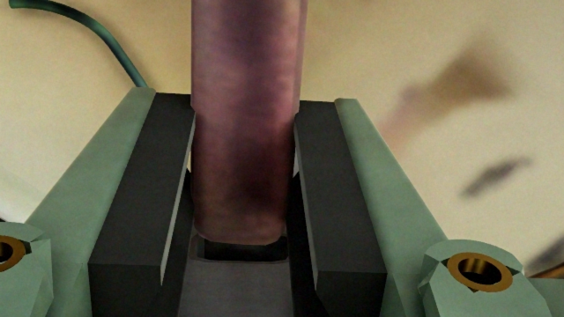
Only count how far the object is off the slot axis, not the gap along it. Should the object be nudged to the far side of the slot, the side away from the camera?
Yes
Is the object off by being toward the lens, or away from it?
Toward the lens, 3 mm.
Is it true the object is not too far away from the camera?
Yes
